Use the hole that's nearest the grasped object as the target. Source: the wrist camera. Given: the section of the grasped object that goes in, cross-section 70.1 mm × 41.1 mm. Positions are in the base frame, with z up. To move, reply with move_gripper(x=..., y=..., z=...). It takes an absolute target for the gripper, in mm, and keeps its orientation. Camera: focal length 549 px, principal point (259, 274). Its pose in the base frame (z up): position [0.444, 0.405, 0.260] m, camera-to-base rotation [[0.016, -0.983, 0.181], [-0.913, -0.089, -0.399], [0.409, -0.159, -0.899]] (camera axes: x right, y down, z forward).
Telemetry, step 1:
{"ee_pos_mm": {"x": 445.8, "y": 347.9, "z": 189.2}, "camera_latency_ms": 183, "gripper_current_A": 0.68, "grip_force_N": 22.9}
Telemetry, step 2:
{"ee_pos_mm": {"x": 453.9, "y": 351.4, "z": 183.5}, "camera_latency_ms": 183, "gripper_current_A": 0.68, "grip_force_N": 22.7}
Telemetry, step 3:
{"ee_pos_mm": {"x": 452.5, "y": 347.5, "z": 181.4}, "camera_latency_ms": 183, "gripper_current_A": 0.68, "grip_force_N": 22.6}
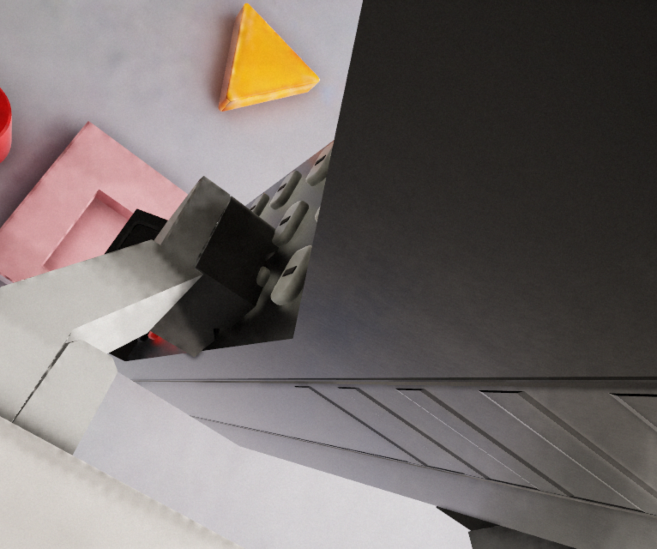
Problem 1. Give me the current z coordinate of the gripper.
181.4 mm
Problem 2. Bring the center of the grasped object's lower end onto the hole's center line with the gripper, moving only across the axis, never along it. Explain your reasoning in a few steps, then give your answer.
Now at {"x": 452.5, "y": 347.5, "z": 181.4}
Move by {"x": 32.0, "y": 1.4, "z": 0.0}
x: 452.5 + 32.0 = 484.5
y: 347.5 + 1.4 = 348.9
z: 181.4 + 0.0 = 181.4
Final answer: move_gripper(x=484.5, y=348.9, z=181.4)
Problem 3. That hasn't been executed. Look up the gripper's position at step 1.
{"x": 445.8, "y": 347.9, "z": 189.2}
